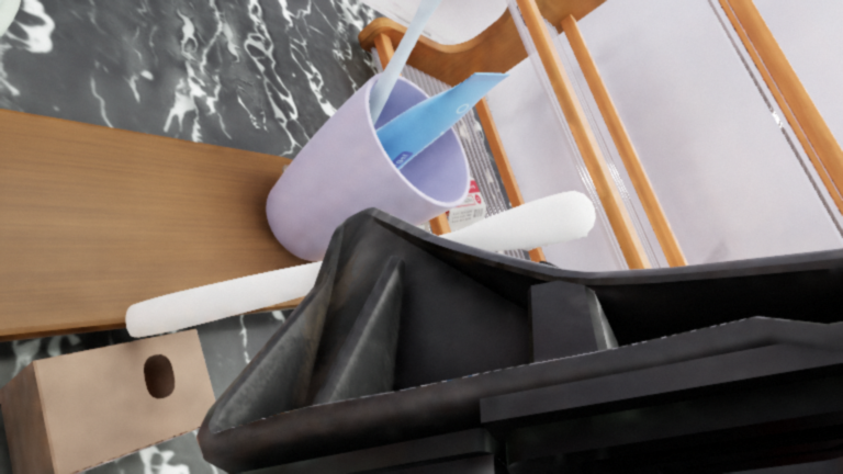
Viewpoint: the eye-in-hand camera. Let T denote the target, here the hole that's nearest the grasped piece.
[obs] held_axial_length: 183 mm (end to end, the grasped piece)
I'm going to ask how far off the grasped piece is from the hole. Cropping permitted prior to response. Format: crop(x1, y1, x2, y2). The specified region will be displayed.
crop(20, 180, 260, 420)
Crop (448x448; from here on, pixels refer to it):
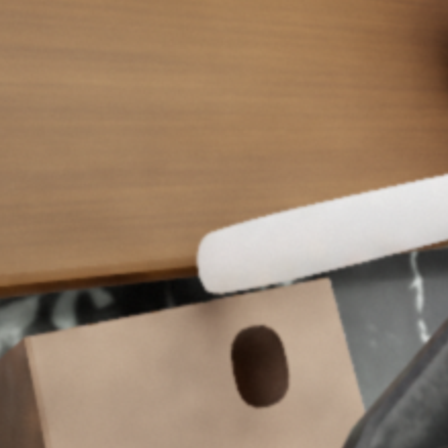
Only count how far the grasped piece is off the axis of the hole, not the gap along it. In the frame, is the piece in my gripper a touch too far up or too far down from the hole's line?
up
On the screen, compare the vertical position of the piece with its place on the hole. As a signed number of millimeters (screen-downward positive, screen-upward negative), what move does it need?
+16.8 mm
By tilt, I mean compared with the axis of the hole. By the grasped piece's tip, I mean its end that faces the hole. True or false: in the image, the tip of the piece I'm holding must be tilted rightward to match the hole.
True
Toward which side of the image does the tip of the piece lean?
Left
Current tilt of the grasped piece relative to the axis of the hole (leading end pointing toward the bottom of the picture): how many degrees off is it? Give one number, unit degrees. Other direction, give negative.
-4
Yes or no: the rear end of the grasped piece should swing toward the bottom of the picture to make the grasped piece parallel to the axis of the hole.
no
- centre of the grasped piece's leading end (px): (203, 266)
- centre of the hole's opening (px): (260, 365)
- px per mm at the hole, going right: 4.7
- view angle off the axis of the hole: 26 degrees
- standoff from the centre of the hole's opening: 1.6 mm
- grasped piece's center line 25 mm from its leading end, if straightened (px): (254, 227)
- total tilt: 14 degrees
